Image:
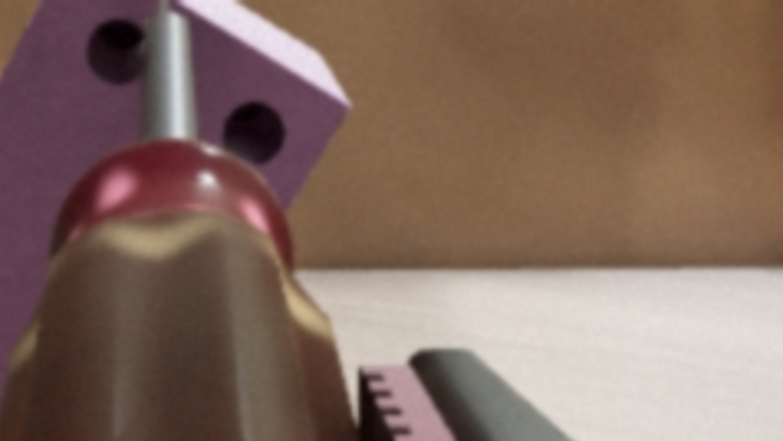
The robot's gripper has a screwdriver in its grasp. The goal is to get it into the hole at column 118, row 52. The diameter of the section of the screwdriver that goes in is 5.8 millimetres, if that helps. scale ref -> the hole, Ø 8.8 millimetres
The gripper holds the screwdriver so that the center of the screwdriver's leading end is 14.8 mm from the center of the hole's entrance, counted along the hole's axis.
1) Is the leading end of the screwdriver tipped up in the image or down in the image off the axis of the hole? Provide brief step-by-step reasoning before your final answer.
Leading end at (166, 20)
50 mm back along its center line: (167, 108)
If it were straight, that would be at (169, 75)
The difference has a component of 32.9 px down in the image
At about 9.56 px/mm, that's 32.9 / 9.56 = 3.4 mm
Its back end leans asin(3.4 / 50) = 4° that way, so its leading end points up in the image
Answer: up
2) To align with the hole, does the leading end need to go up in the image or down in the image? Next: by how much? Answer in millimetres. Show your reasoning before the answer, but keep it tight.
Leading end at (166, 20), hole at (118, 52)
Gap along the axis ≈ 14.8 mm
Pushed straight in, it lands at (165, 7)
Its miss has a component of 44.9 px up in the image
Scale that way ≈ 7.43 px/mm
Offset = 44.9 / 7.43 = 6.0 mm
Answer: down, 6.0 mm
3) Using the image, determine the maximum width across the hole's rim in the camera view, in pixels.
66 px
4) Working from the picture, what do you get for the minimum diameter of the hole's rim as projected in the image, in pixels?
62 px
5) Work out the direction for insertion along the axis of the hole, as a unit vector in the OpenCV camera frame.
[-0.01, -0.40, 0.91]
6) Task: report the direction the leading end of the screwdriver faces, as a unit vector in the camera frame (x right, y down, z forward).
[-0.01, -0.47, 0.88]
